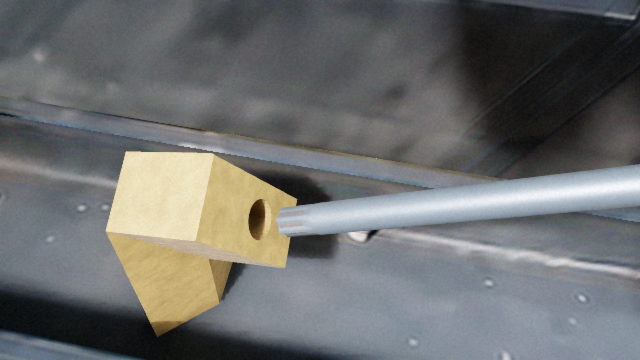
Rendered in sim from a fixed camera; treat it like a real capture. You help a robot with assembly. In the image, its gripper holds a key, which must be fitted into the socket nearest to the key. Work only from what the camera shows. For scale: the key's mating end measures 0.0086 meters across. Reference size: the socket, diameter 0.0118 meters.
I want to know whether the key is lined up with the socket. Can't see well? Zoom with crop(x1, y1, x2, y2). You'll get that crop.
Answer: crop(190, 130, 360, 300)
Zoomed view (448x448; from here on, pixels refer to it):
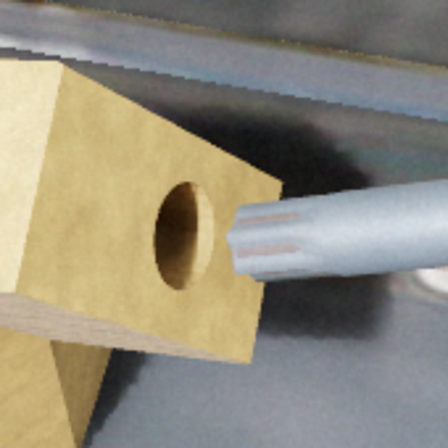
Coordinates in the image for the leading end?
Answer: (243, 244)
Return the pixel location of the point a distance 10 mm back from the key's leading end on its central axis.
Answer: (326, 236)
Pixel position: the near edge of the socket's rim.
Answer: (153, 233)
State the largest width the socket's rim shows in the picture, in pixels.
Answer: 109
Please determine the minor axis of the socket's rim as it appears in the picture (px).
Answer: 60
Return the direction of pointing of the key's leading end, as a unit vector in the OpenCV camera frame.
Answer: [-0.87, 0.12, 0.47]
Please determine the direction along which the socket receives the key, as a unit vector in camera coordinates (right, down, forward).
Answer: [-0.89, -0.04, 0.46]
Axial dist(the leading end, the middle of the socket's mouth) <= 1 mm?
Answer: No
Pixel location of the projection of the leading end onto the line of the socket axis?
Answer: (241, 240)
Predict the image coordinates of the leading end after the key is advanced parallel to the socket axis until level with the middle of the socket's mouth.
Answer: (186, 239)
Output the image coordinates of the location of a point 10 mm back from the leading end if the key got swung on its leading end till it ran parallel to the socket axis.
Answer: (327, 251)
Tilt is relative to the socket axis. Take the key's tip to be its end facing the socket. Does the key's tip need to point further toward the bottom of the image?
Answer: No
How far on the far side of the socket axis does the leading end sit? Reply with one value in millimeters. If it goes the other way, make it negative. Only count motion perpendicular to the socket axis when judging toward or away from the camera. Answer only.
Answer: 0.5
